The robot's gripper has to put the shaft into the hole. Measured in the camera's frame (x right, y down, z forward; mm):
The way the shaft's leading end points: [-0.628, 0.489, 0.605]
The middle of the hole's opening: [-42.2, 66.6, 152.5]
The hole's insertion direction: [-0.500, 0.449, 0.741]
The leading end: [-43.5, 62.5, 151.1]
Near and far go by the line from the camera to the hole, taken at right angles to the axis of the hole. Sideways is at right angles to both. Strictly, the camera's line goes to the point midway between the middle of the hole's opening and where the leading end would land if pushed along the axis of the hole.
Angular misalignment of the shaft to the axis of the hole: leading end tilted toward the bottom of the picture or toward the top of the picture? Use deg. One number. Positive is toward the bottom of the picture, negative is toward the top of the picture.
+1
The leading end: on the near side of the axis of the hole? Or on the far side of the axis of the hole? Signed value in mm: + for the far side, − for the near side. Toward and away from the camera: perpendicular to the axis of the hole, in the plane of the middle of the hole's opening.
-1
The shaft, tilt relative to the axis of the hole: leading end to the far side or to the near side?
near side
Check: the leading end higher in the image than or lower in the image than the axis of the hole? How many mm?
higher, 4 mm
